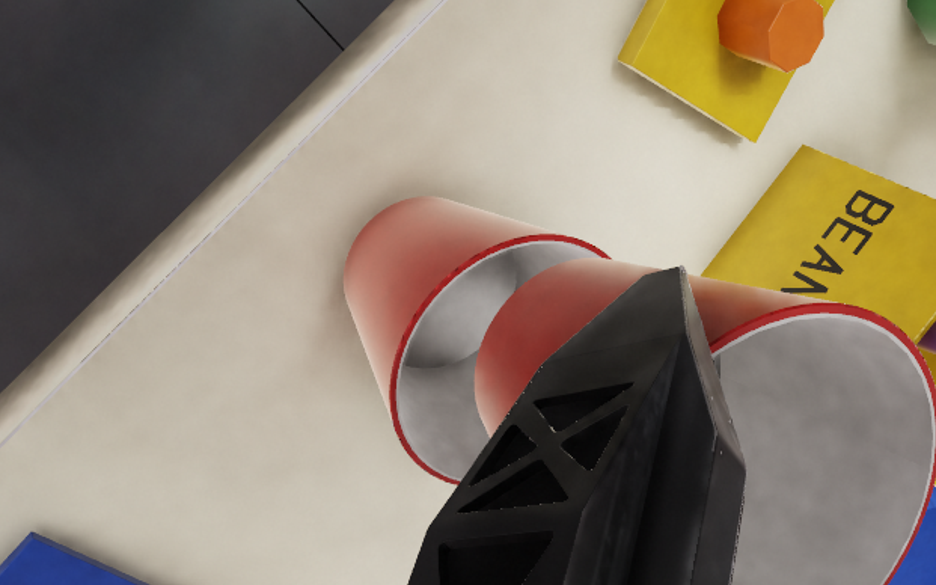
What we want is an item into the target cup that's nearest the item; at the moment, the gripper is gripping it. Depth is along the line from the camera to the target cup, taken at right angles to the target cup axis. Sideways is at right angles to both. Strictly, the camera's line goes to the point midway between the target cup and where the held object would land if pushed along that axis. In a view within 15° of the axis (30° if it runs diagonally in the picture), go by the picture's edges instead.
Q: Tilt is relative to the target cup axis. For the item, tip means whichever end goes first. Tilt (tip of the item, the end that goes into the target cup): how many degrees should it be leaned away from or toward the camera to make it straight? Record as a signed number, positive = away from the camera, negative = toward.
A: -6°

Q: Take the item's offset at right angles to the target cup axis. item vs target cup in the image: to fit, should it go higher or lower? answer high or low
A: low

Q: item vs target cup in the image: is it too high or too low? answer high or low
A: high

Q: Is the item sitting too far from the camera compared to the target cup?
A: No

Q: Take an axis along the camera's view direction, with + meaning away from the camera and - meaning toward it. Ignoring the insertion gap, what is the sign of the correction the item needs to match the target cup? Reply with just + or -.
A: +
